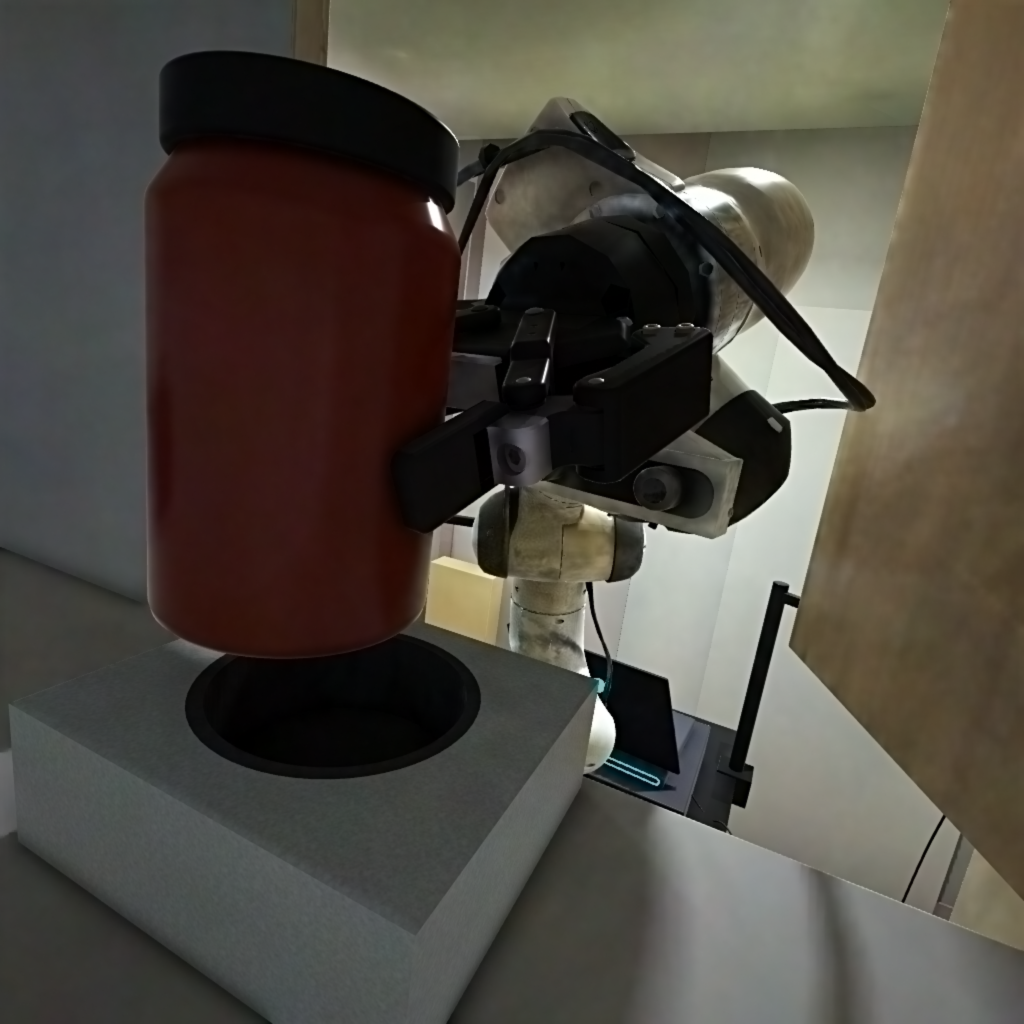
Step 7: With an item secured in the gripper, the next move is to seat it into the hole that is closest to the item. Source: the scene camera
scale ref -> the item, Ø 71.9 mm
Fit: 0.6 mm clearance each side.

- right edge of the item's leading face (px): (418, 605)
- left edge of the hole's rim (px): (205, 690)
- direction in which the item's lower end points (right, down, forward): [-0.13, 0.96, 0.23]
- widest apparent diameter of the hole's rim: 263 px
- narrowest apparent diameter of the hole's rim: 134 px
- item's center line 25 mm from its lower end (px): (300, 518)

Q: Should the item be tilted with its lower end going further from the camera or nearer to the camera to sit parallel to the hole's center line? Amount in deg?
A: 0°

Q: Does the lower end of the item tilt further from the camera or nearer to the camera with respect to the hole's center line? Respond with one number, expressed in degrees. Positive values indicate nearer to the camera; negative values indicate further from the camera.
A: 0
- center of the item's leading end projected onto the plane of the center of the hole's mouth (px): (292, 682)
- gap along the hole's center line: 24.9 mm
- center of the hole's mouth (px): (342, 686)
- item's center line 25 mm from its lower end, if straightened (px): (300, 518)
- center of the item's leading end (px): (296, 603)
